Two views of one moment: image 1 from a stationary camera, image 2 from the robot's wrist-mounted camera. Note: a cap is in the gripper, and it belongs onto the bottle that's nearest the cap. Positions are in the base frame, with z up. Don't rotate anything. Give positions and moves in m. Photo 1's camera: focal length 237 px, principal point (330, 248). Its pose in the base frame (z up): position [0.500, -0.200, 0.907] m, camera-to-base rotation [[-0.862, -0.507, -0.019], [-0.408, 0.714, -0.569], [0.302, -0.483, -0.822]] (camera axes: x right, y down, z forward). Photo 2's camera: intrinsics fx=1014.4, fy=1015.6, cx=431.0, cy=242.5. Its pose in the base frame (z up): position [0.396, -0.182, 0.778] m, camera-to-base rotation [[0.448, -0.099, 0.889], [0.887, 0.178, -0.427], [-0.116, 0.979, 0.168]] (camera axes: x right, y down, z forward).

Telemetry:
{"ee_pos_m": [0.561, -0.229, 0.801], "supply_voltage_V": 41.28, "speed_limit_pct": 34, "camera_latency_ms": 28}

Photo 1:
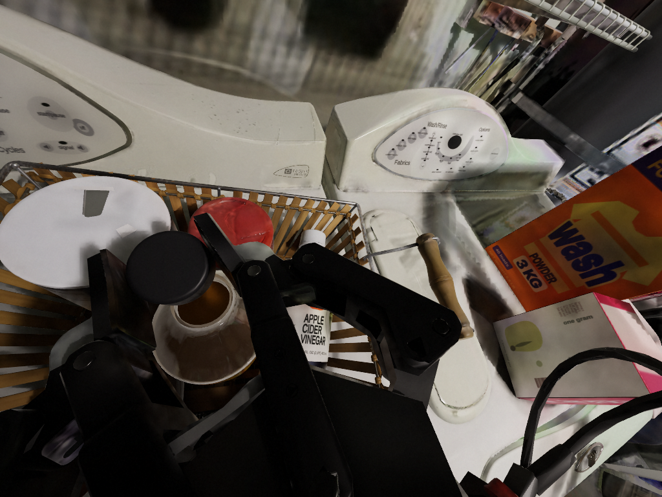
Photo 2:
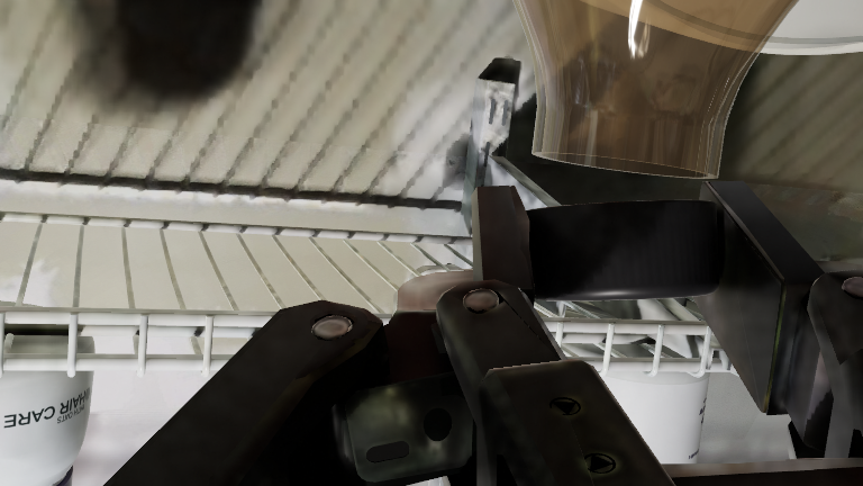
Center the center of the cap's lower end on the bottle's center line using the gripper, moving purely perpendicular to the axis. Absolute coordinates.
[0.547, -0.225, 0.801]

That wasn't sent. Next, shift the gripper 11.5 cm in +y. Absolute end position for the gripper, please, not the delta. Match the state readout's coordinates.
[0.561, -0.114, 0.801]
